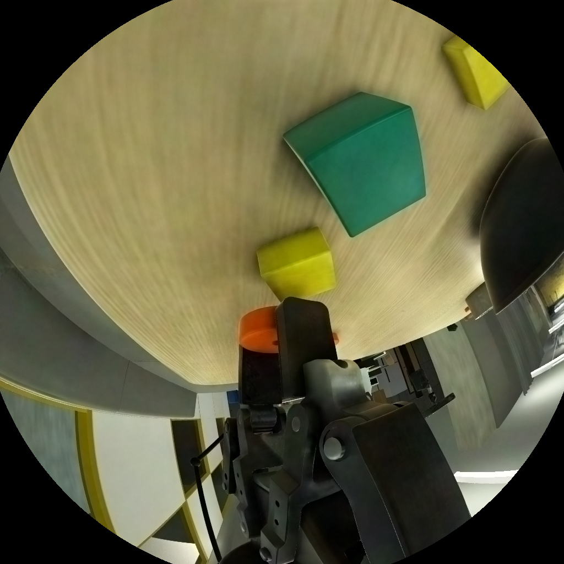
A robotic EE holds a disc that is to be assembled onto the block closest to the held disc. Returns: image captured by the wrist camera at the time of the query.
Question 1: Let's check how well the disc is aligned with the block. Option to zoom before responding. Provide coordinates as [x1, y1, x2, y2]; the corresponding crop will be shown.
[190, 180, 380, 370]
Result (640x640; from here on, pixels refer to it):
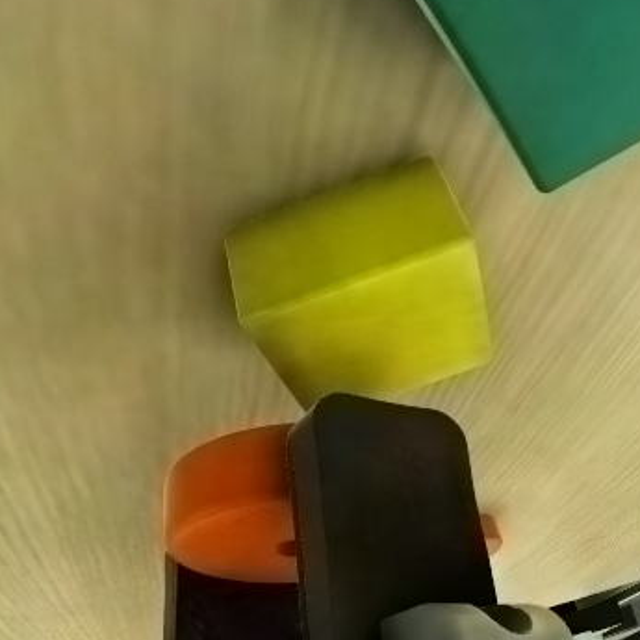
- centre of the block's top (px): [382, 345]
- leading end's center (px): [294, 480]
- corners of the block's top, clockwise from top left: [236, 324], [475, 237], [495, 362], [312, 426]
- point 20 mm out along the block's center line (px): [424, 475]
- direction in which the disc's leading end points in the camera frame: [-0.07, -0.82, 0.57]

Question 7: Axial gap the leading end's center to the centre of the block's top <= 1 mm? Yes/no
no
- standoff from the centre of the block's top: 11.6 mm
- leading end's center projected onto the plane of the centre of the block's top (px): [279, 411]

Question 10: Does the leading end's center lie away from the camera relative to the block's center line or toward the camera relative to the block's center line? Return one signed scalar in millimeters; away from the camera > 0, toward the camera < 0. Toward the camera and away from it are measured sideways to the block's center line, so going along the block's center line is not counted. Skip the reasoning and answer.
+10.4

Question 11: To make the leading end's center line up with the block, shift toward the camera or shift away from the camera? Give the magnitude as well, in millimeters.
10.4 mm toward

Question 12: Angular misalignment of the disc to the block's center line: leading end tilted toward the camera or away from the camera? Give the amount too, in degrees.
1° away

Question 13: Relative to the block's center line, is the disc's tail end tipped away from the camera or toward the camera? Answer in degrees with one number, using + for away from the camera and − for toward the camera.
-1

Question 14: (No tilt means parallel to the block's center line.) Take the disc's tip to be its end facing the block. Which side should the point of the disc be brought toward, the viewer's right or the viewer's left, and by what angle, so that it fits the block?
The viewer's left, 8°

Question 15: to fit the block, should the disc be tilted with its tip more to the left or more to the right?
left

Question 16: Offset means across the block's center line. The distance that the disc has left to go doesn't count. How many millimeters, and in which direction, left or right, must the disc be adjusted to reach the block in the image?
16.7 mm, right

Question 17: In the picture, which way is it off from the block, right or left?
left
